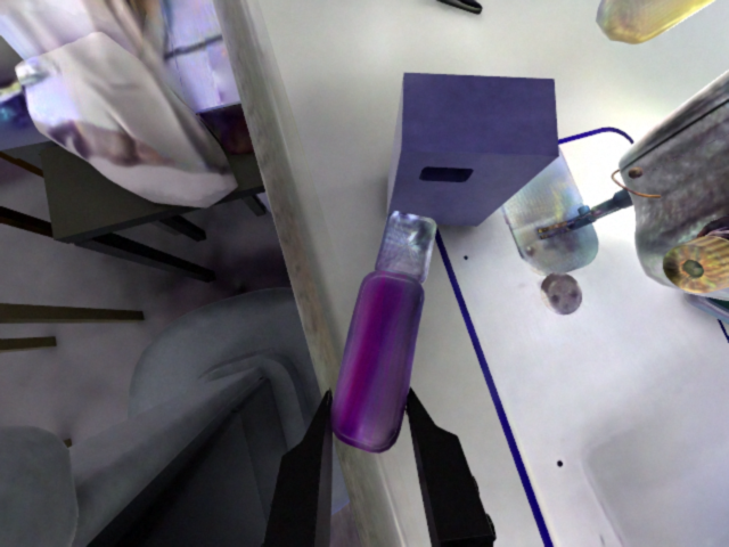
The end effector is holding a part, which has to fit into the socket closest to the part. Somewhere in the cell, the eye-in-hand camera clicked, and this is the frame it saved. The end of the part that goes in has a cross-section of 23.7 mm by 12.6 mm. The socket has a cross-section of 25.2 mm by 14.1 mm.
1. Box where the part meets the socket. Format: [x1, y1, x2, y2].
[250, 130, 590, 470]
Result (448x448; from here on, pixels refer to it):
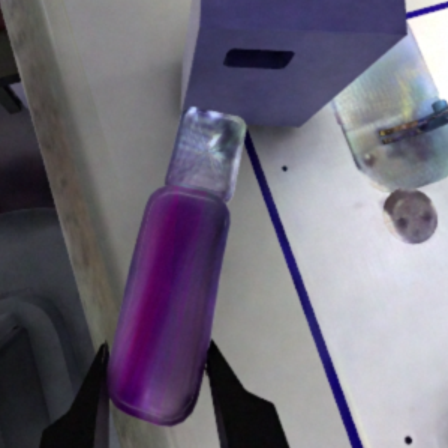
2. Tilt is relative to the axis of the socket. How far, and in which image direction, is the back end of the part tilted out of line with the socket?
9° to the left
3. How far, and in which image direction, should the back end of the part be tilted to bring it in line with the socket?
9° to the right
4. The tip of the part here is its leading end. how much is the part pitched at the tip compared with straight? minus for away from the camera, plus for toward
-8°
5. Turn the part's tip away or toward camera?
toward
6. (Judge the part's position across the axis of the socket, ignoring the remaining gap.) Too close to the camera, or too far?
Too close.
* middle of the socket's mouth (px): (257, 59)
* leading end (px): (213, 116)
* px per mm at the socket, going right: 2.7
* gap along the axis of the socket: 26.0 mm
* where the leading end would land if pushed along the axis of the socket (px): (215, 50)
